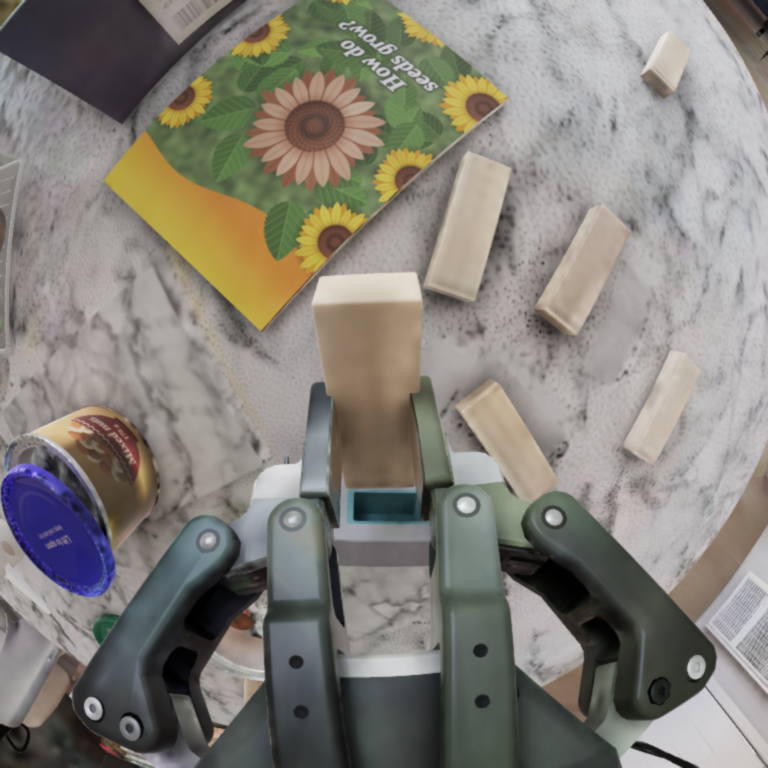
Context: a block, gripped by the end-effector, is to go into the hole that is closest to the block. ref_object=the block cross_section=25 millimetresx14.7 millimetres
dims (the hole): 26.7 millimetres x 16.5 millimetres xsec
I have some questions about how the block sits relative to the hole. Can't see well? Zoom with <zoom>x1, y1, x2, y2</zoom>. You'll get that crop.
<zoom>220, 210, 610, 600</zoom>
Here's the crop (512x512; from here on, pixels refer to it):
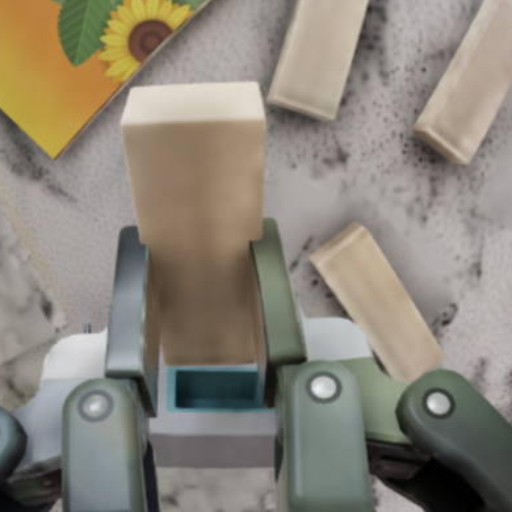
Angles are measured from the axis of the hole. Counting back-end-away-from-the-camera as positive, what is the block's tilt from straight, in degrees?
-16 degrees
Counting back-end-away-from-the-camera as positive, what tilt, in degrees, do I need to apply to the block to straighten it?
16 degrees
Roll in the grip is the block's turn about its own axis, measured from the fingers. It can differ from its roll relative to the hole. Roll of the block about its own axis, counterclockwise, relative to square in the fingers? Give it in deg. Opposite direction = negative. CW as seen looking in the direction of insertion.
-2
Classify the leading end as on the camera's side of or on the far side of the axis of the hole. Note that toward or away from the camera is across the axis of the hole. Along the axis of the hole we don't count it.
Camera's side
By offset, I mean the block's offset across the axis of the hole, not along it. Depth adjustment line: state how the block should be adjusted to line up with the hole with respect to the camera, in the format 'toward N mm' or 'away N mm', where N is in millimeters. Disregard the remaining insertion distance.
away 0.9 mm
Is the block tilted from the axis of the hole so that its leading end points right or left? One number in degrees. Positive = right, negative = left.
5
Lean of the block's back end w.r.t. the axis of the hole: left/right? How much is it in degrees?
5° left
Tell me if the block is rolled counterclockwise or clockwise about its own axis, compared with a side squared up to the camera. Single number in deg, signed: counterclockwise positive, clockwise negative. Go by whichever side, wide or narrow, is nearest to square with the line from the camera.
-3
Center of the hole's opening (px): [218, 389]
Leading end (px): [209, 344]
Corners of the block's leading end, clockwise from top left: [167, 325], [252, 322], [255, 365], [164, 367]
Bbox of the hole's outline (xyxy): [174, 370, 265, 408]
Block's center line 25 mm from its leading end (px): [205, 286]
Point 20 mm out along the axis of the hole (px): [224, 339]
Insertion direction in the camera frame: [-0.07, 0.89, 0.45]
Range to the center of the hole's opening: 15.4 cm
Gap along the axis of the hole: 18.4 mm
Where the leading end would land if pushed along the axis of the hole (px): [205, 390]
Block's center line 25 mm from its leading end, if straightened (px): [216, 270]
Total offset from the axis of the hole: 4.0 mm
